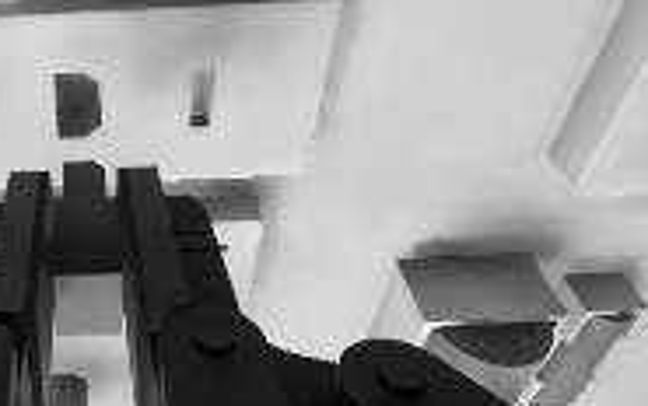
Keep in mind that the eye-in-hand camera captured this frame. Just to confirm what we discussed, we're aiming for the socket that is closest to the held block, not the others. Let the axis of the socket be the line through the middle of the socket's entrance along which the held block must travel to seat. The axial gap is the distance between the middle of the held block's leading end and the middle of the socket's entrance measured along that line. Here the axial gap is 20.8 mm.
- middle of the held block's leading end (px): [84, 187]
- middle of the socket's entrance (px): [79, 106]
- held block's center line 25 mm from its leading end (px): [88, 301]
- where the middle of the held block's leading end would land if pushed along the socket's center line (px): [80, 119]

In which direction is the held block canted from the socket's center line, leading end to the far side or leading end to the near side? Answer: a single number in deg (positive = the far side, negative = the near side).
-6

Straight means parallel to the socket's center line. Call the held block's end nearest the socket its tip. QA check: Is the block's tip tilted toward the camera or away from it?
The tip is tilted 6° toward the camera.

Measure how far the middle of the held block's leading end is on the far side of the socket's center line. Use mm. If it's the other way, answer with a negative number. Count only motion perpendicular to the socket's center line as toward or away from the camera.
4

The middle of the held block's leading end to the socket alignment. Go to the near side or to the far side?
near side
